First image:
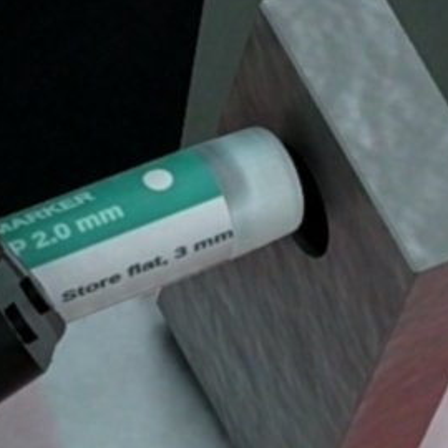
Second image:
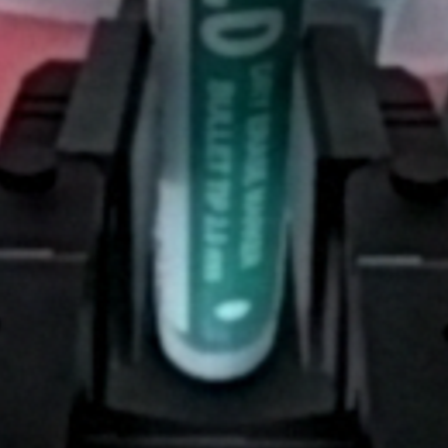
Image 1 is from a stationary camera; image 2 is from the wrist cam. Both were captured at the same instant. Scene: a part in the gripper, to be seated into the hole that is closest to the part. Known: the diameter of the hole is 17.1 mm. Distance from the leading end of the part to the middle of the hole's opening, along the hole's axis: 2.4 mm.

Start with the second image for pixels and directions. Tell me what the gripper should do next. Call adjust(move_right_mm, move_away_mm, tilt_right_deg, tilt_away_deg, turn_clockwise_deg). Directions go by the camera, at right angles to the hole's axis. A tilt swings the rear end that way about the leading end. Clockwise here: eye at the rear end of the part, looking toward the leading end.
adjust(-1.7, 4.7, 0, 0, 0)
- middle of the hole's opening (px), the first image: [297, 199]
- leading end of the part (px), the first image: [280, 176]
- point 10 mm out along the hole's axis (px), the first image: [234, 224]
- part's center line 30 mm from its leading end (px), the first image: [86, 251]
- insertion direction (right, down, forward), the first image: [0.87, -0.33, 0.37]
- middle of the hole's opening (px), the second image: [205, 315]
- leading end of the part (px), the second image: [216, 335]
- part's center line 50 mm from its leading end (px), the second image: [225, 99]
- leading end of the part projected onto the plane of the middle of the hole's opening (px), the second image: [216, 344]
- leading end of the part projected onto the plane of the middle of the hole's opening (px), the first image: [295, 170]
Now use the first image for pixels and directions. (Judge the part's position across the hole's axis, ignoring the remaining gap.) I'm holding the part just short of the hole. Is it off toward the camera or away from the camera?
It's off toward the camera.
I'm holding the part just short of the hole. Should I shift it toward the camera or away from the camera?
I should shift it away from the camera.
